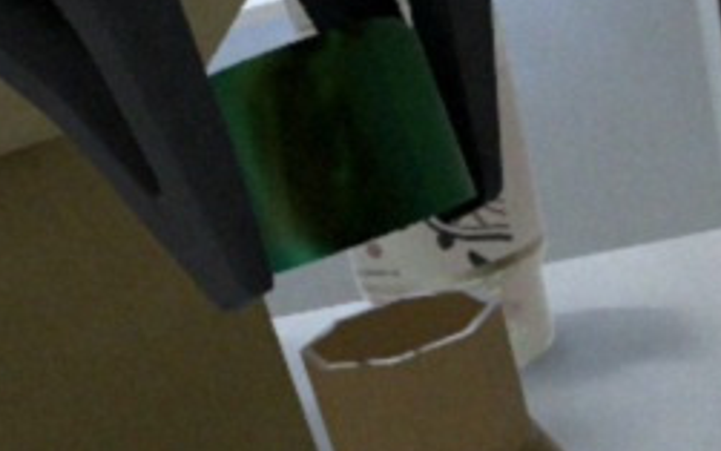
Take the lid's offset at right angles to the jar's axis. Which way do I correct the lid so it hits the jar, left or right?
right
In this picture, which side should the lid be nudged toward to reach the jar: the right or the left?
It should be nudged toward the right.
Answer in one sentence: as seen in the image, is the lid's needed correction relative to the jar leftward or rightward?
Its needed correction is rightward.
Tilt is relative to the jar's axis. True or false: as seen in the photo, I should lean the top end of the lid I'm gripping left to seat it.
False
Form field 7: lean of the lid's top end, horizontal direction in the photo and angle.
Left, 4°
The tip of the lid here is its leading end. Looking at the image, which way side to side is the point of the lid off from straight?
Right
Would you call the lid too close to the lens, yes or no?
No
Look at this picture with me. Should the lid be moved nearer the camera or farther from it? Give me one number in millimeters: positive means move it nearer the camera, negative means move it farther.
+3.2 mm
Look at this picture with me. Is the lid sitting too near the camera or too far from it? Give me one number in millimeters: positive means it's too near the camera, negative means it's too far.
-3.2 mm
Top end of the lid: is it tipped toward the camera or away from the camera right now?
away
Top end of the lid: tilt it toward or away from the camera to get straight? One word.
toward
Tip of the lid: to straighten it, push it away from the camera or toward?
Away
